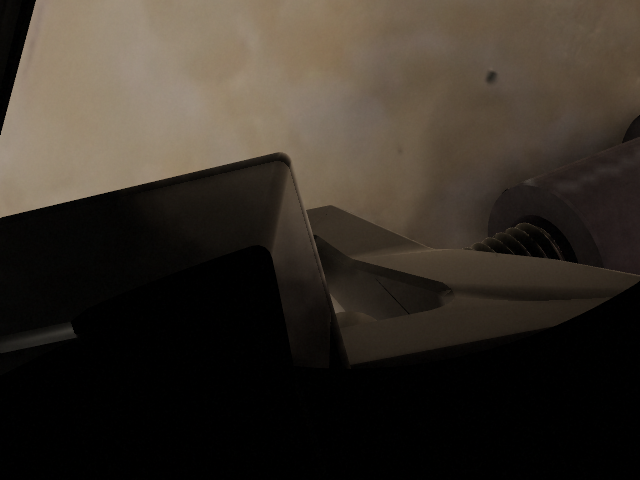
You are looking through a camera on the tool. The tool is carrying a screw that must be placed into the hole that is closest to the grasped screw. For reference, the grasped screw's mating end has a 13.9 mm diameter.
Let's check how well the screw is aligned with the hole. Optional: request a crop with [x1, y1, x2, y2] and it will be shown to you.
[410, 110, 640, 340]
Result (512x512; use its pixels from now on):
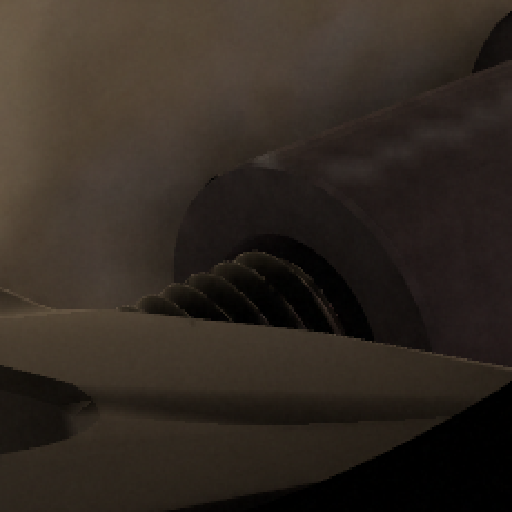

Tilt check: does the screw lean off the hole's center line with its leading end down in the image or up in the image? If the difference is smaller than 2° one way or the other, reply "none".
none

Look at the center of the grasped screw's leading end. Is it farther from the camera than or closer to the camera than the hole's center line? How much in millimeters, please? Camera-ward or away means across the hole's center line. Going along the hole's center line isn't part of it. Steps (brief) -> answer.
Leading end at [307, 330], hole at [293, 340]
Gap along the axis ≈ 6.9 mm
Pushed straight in, it lands at [378, 298]
Its miss has a component of 94.2 px closer to the camera
Scale that way ≈ 8.76 px/mm
Offset = 94.2 / 8.76 = 10.8 mm
Final answer: closer, 10.8 mm

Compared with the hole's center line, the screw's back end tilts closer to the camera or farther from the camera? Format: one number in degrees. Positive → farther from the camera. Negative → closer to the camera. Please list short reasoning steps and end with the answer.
If it were straight, the screw would be seen about 52° from end-on
It's seen about 66° from end-on
Its back end leans 66 - 52 = 14° farther from the camera, so its leading end points closer to the camera
Final answer: +14

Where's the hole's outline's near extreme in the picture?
[362, 309]

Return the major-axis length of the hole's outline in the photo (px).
227 px

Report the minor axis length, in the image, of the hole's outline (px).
141 px

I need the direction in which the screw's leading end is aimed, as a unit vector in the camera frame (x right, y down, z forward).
[0.91, -0.38, 0.15]
